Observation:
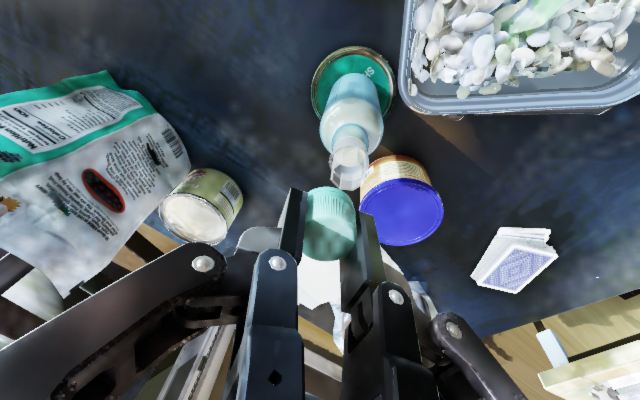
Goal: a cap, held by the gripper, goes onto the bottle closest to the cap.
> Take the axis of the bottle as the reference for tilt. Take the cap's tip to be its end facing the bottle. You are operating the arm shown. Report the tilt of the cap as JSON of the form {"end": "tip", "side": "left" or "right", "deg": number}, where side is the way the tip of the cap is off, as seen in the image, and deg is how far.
{"end": "tip", "side": "left", "deg": 5.1}
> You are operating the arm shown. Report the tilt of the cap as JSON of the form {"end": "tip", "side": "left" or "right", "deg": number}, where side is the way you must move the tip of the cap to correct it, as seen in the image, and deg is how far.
{"end": "tip", "side": "right", "deg": 5.1}
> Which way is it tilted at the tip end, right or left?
left
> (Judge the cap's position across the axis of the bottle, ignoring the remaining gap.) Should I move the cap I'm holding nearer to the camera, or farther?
I should move it farther.
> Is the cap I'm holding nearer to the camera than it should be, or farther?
It's nearer than it should be.
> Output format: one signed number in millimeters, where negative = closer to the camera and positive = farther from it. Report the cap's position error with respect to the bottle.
-1.8
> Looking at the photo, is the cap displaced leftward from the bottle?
Yes
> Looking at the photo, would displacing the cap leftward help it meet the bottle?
No
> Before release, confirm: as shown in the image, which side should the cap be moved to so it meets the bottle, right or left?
Right
